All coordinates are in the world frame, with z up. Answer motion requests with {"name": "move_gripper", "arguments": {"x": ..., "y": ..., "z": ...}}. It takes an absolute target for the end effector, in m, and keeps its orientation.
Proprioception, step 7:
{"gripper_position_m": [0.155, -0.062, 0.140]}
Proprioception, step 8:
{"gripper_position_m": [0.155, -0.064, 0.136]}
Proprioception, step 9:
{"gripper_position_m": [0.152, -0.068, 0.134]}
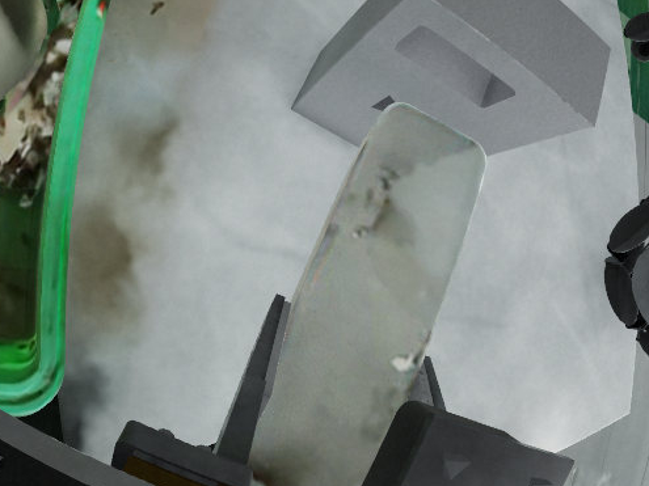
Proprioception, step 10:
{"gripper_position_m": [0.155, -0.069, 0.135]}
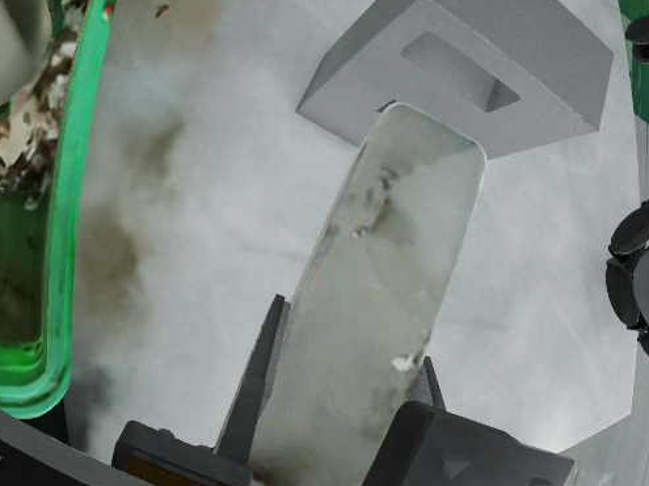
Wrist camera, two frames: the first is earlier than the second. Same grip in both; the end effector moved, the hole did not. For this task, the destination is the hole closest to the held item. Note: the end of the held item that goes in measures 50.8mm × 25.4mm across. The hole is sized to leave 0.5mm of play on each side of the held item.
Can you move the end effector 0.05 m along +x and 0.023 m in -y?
{"name": "move_gripper", "arguments": {"x": 0.205, "y": -0.092, "z": 0.135}}
